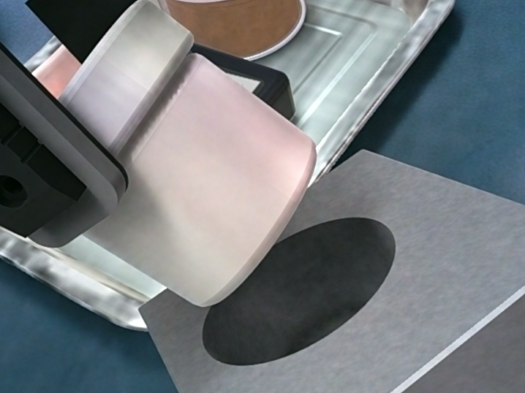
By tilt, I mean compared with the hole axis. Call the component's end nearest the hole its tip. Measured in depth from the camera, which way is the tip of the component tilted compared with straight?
Toward the camera

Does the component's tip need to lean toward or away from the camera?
It needs to lean away from the camera.

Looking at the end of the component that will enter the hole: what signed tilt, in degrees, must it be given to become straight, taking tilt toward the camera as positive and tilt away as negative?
-9°

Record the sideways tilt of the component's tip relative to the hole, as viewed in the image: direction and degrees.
Right, 22°

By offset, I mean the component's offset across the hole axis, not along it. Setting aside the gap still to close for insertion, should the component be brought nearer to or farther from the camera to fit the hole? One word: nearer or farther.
nearer
